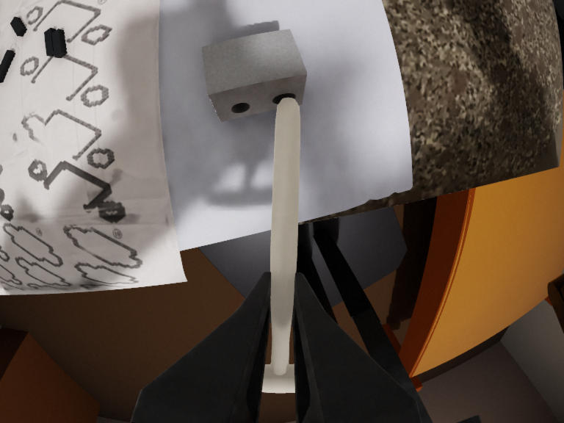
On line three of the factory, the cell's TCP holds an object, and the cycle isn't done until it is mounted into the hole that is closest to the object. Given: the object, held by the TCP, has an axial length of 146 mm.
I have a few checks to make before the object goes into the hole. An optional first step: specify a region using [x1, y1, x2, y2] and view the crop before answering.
[240, 50, 390, 200]
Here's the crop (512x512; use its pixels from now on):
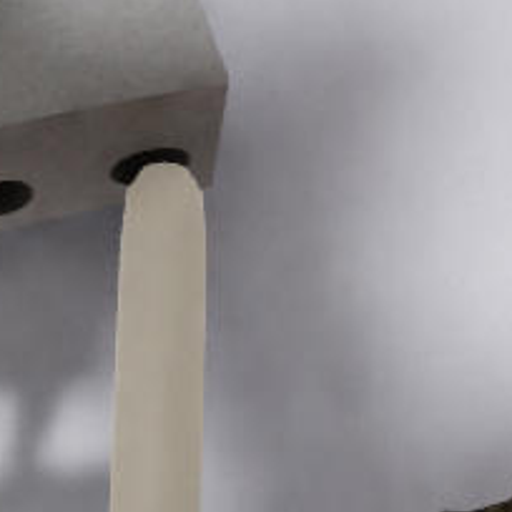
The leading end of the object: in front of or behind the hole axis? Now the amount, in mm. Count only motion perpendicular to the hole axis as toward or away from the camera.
In front, 3 mm
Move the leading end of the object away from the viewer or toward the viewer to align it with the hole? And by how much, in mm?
Away, 3 mm
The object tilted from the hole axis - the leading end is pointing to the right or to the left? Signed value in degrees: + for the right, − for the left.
15
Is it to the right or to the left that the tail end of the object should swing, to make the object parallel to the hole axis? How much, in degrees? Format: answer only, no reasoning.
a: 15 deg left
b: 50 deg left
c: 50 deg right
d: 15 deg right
d
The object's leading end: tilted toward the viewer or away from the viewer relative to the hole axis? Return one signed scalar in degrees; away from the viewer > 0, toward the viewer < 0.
3
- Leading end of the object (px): (165,171)
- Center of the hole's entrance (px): (150,166)
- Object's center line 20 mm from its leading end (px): (162,289)
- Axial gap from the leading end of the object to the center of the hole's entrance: 4 mm
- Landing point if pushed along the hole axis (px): (159,152)
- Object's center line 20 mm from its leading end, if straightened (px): (199,286)
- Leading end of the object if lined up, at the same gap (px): (155,185)
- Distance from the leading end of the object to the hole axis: 4 mm
